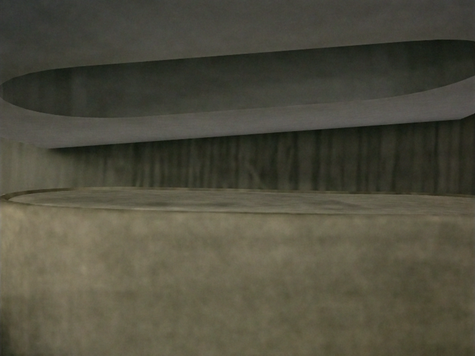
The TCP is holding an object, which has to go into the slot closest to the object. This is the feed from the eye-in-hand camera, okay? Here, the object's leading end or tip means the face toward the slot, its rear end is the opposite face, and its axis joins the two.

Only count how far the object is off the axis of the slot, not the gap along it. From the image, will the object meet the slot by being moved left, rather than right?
Yes
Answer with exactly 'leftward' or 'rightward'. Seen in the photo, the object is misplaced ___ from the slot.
rightward
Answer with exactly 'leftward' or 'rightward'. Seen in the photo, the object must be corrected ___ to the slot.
leftward
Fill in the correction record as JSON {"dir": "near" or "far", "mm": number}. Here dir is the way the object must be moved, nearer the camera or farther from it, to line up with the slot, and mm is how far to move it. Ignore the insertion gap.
{"dir": "far", "mm": 7.4}
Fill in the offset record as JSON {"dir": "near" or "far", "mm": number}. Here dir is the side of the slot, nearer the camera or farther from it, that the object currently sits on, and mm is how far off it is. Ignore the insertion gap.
{"dir": "near", "mm": 7.4}
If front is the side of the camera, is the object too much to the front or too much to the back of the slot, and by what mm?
Too much to the front, 7.4 mm.
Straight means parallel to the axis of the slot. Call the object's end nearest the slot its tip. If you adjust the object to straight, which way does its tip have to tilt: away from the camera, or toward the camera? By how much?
Away from the camera, 6 degrees
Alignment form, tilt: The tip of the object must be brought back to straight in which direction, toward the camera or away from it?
The tip must be brought back 6° away from the camera.
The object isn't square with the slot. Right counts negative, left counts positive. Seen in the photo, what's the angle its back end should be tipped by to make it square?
-5°
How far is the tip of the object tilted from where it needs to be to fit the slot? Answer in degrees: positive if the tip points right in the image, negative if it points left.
+5°
